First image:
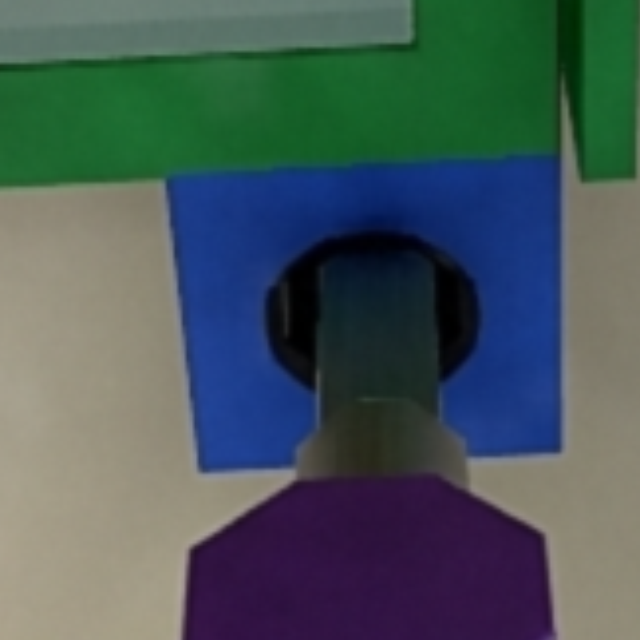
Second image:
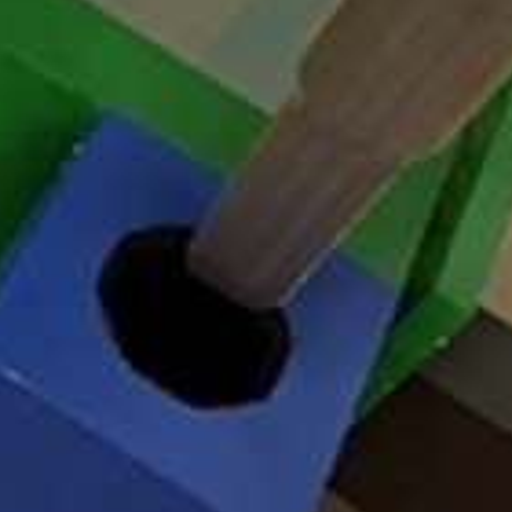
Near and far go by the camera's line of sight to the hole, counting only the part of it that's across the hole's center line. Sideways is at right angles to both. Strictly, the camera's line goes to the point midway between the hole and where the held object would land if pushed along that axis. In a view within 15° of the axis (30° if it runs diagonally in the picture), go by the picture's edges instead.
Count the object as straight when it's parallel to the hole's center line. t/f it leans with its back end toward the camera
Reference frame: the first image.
true

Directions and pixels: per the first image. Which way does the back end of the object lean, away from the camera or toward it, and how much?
Toward the camera, 3 degrees.

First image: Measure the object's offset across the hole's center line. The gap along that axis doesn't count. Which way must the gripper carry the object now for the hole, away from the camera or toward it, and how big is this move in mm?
Away from the camera, 4.4 mm.

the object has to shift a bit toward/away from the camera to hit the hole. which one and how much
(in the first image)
away, 4.4 mm
